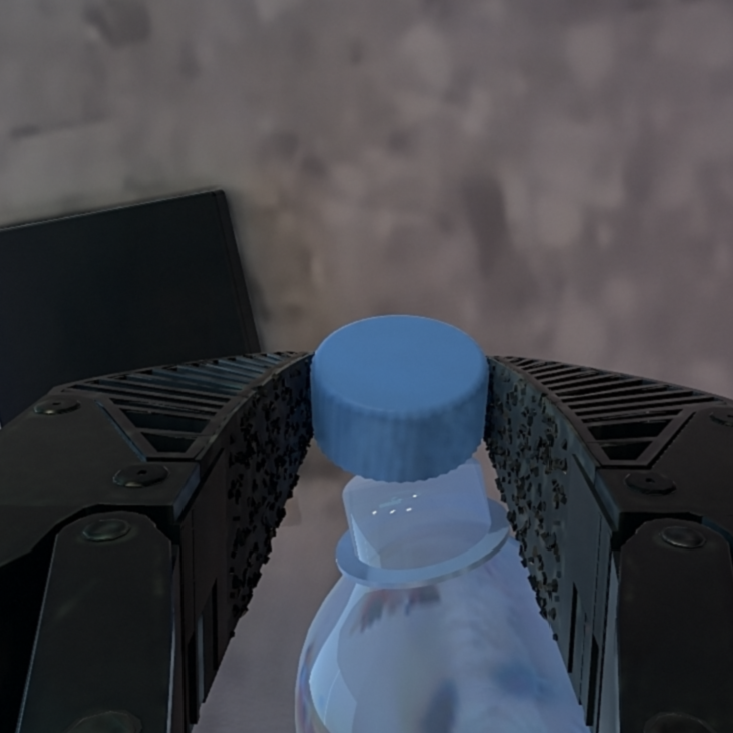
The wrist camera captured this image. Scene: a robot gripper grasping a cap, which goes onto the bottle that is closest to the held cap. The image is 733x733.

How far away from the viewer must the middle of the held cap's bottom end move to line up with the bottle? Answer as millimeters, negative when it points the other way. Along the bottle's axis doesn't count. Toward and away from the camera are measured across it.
-1
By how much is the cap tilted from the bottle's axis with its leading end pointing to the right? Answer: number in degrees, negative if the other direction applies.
-10
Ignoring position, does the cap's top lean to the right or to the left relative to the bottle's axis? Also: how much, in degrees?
10 degrees right
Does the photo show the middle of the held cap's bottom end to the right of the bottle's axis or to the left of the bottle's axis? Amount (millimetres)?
0 mm
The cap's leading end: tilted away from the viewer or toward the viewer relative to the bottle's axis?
Away
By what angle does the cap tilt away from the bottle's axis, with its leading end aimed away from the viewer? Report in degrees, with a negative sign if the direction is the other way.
21
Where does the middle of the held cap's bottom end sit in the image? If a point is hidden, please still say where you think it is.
[399, 423]
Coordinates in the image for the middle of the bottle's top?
[411, 479]
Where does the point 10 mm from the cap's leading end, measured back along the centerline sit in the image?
[400, 377]
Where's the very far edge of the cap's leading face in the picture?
[394, 373]
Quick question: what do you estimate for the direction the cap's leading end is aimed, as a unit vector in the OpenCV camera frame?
[-0.04, 0.87, 0.48]
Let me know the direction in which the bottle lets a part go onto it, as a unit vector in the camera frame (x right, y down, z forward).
[0.18, 0.97, 0.17]
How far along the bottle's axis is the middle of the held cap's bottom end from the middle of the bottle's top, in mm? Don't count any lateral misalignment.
11 mm
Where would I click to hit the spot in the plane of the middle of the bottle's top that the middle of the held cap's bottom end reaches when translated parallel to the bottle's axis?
[410, 479]
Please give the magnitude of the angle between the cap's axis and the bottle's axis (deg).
23
